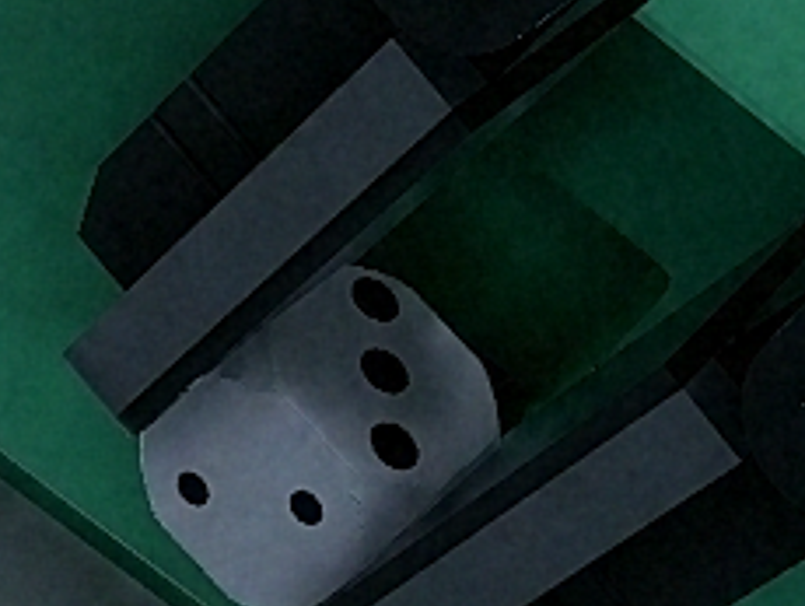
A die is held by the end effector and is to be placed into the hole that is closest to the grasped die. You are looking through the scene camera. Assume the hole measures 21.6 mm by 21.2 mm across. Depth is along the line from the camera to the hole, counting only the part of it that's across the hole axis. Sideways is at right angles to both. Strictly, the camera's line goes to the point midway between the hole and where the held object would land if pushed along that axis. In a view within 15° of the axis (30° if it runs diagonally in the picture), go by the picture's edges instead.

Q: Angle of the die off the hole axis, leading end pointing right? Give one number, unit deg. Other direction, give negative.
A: 15.0

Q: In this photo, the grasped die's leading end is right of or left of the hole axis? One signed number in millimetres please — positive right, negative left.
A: -1

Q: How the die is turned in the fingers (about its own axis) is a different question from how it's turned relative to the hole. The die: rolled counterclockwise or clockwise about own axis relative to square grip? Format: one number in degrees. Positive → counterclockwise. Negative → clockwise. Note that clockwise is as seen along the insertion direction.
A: 6.8

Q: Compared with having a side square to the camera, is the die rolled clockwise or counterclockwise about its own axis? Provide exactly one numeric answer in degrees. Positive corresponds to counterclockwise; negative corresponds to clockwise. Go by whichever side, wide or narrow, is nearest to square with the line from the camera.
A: 7.1

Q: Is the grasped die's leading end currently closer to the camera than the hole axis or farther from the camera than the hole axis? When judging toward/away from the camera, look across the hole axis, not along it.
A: farther

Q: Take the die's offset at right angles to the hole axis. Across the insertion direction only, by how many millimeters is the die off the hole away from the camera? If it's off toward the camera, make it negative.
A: +4 mm
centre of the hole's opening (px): (463, 278)
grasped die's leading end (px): (389, 387)
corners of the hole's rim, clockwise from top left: (427, 78), (679, 279), (498, 466), (256, 278)
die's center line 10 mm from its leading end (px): (304, 454)
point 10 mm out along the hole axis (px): (421, 355)
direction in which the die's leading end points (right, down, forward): [0.45, -0.32, 0.83]
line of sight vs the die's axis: 42.1 degrees
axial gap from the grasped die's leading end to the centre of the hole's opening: 9 mm
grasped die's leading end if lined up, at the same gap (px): (424, 351)
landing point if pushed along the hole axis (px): (429, 314)
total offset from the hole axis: 4 mm
